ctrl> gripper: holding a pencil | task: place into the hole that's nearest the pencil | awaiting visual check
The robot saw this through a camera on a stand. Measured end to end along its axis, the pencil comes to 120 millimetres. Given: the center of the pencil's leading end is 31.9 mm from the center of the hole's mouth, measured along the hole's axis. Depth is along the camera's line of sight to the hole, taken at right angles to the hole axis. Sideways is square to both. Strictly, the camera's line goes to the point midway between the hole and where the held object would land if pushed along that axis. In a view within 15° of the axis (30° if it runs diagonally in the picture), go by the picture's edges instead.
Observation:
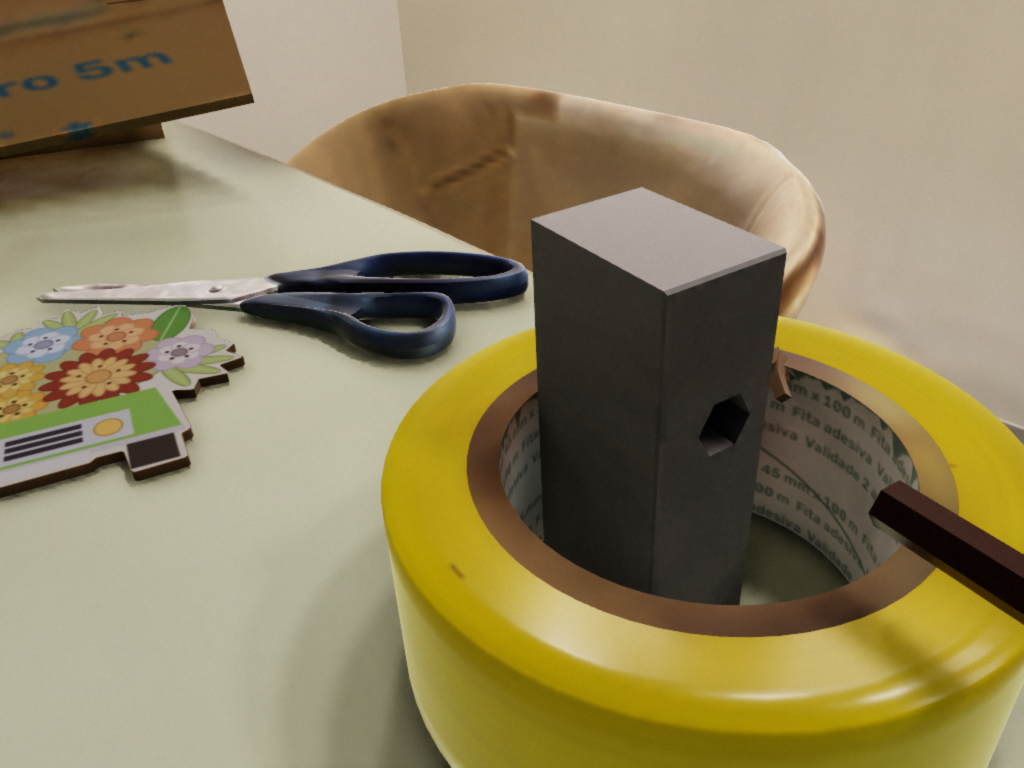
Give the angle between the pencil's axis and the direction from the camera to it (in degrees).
66°
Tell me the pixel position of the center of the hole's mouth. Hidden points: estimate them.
[724, 425]
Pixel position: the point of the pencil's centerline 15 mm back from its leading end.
[983, 563]
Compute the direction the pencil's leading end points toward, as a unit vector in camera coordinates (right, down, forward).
[-0.52, -0.43, 0.74]
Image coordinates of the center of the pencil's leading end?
[885, 502]
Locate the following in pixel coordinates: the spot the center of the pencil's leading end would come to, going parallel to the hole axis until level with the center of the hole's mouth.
[726, 401]
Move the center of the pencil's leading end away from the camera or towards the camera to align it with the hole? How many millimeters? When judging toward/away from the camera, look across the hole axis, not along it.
Away, 3.5 mm
